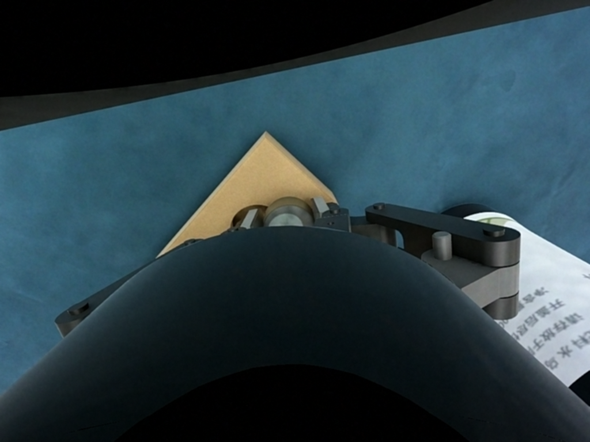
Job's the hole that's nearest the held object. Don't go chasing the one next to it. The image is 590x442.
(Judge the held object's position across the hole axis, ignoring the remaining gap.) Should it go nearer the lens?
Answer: No

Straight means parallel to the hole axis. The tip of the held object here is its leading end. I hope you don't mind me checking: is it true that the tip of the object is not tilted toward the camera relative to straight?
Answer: Yes

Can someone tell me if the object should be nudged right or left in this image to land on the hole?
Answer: It should be nudged left.

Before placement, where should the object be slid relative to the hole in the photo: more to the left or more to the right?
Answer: It should be slid more to the left.
